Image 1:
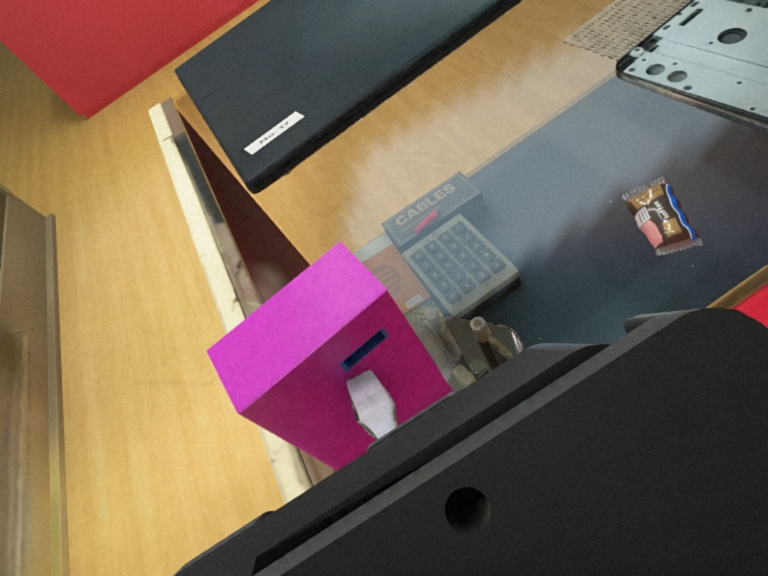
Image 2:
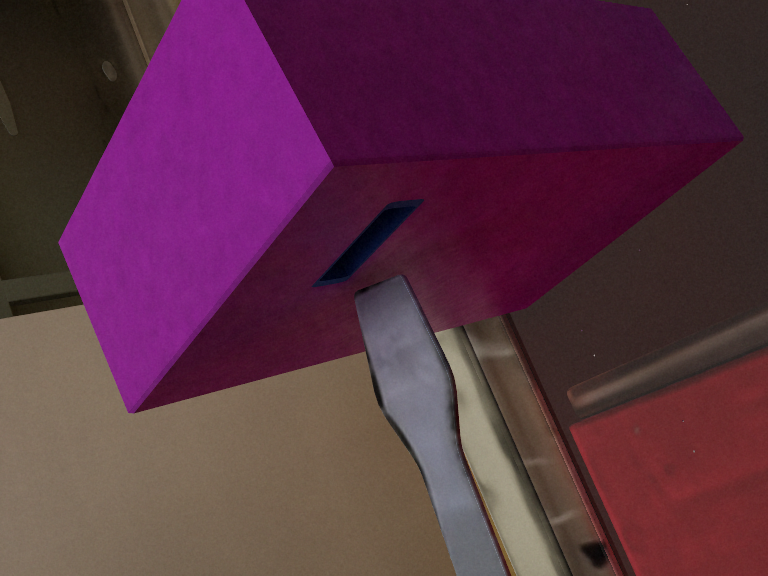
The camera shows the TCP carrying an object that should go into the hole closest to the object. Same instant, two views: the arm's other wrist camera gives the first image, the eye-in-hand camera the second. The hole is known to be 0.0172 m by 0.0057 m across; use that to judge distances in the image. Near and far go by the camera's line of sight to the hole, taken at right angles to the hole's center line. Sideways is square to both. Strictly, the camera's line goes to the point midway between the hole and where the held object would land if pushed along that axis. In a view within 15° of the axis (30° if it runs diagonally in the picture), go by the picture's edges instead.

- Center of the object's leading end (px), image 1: (357, 374)
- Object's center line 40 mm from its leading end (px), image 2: (477, 556)
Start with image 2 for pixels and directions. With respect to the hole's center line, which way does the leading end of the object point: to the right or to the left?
Right
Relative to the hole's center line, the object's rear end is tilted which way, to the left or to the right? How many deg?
Left, 8°
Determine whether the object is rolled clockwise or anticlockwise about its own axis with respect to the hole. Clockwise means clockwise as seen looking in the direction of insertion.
Clockwise
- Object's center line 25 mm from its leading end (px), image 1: (386, 430)
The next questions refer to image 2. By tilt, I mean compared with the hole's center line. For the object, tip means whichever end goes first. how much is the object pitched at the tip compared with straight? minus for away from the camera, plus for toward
+4°
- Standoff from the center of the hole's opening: 2 mm
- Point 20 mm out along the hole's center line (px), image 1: (396, 388)
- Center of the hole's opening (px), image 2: (365, 245)
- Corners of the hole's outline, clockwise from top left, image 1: (342, 362), (380, 330), (385, 337), (349, 368)
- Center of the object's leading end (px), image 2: (376, 279)
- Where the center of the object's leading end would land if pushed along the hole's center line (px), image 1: (355, 371)
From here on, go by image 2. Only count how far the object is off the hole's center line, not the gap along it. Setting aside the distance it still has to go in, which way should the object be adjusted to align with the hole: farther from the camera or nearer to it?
Nearer
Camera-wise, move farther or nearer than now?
Nearer
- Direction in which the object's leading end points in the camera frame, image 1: [-0.41, -0.62, 0.67]
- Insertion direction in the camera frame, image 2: [-0.45, -0.84, 0.29]
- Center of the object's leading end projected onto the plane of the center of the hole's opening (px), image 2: (370, 269)
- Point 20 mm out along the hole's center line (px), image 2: (436, 377)
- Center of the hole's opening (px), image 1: (364, 349)
